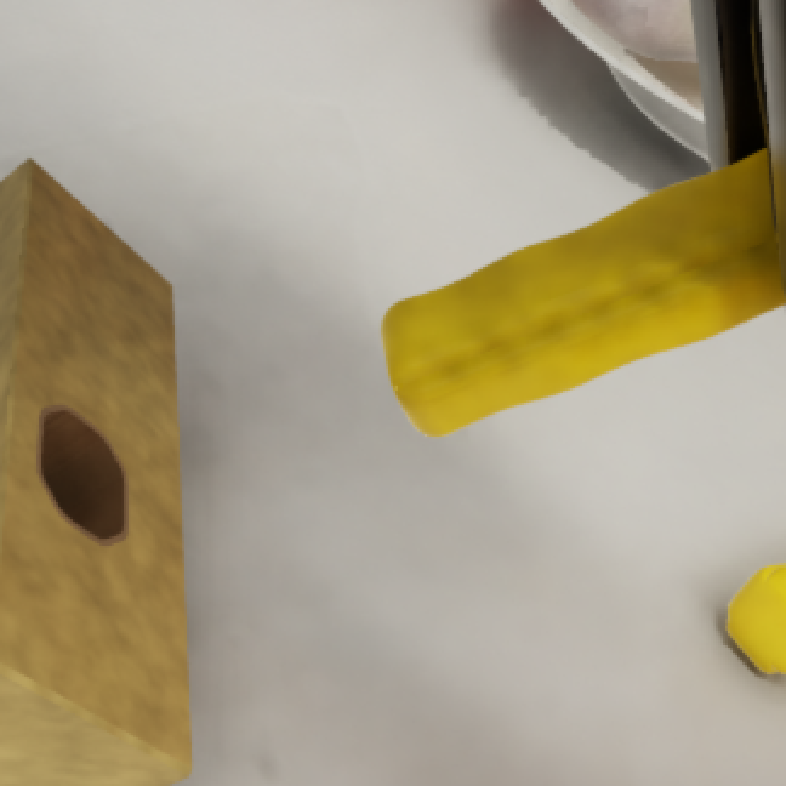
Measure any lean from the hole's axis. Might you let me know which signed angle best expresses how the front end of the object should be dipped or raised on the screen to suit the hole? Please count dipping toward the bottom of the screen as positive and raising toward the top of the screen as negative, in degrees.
+9°
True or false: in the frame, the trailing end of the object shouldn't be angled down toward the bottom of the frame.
True
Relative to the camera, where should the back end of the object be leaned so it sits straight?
Toward the camera
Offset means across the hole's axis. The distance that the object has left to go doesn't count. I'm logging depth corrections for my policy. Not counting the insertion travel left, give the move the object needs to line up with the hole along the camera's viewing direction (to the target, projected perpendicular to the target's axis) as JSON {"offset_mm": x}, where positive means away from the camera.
{"offset_mm": -6.4}
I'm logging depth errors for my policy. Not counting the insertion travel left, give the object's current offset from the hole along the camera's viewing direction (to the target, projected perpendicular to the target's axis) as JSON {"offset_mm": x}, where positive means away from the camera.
{"offset_mm": 6.4}
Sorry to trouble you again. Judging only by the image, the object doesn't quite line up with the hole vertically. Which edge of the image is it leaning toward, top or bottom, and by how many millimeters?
Bottom, 7.6 mm
